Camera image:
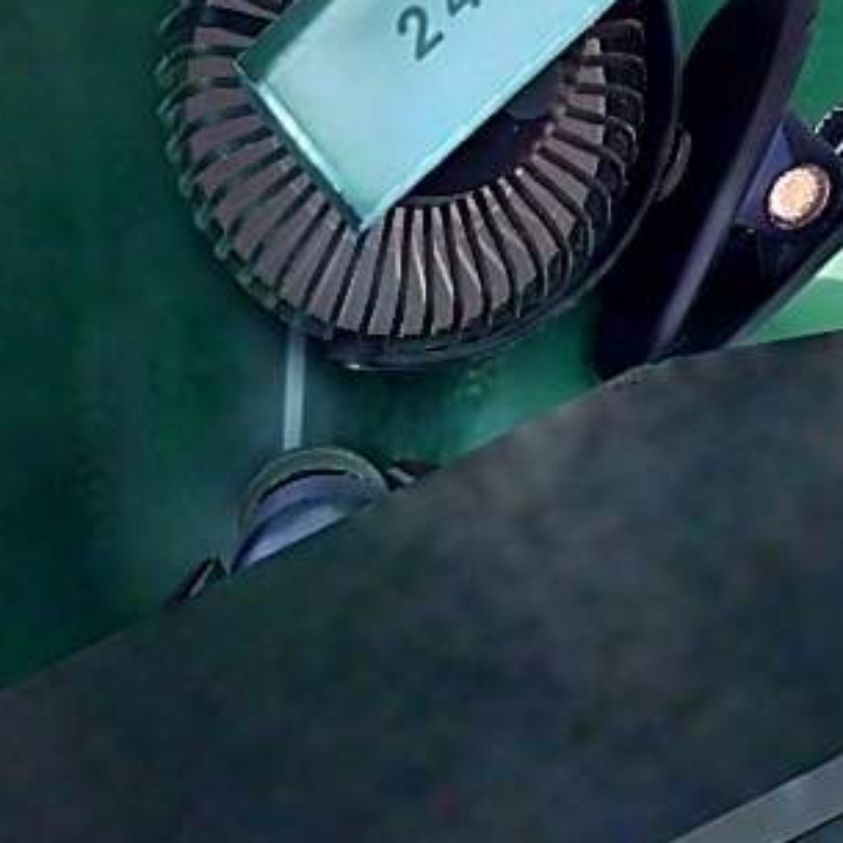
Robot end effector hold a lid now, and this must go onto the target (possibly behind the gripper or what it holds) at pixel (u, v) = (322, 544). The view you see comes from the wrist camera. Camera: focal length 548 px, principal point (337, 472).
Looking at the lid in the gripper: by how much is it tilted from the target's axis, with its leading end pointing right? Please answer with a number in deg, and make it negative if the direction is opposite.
-1
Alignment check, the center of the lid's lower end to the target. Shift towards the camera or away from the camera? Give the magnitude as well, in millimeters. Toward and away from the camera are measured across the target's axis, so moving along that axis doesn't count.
Towards, 1 mm
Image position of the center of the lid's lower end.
(329, 566)
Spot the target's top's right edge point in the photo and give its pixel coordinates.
(403, 527)
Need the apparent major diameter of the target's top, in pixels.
165 px
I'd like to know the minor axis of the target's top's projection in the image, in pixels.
154 px
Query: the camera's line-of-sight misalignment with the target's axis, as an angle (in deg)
20 degrees
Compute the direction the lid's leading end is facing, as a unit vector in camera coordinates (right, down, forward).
[-0.13, -0.26, 0.96]
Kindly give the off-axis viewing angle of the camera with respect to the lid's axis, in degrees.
26 degrees
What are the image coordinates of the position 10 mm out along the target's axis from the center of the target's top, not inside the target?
(324, 554)
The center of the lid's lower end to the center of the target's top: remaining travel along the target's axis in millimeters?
Can't tell exactly at this size: probably 4 to 25 mm. A closer look would settle it.
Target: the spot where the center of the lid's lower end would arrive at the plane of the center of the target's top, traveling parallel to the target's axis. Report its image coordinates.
(325, 547)
